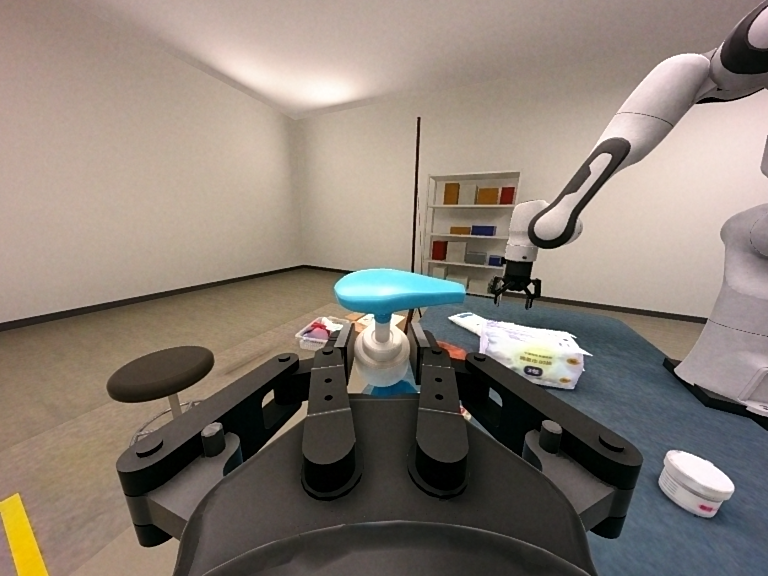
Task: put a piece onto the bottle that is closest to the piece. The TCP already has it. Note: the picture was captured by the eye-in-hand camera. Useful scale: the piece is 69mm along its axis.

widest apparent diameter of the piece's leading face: 53 px
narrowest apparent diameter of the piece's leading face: 46 px
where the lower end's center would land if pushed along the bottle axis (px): [381, 378]
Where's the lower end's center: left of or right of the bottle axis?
left
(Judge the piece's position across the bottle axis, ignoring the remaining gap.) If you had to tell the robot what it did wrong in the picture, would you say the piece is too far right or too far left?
I'd say it's too far left.
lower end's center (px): [381, 361]
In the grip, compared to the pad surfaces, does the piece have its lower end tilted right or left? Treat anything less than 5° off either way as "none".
none
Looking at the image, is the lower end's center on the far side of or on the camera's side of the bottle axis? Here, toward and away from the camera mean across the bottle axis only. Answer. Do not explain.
far side
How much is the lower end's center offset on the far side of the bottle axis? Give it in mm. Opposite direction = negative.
13.3
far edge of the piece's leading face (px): [383, 340]
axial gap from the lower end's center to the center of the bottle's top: 13.4 mm
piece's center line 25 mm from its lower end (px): [382, 337]
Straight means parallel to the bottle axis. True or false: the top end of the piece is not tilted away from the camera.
True
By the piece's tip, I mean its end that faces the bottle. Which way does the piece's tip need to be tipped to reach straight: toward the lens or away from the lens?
Toward the lens, by 24°.
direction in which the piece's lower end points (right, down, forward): [-0.02, 0.77, 0.64]
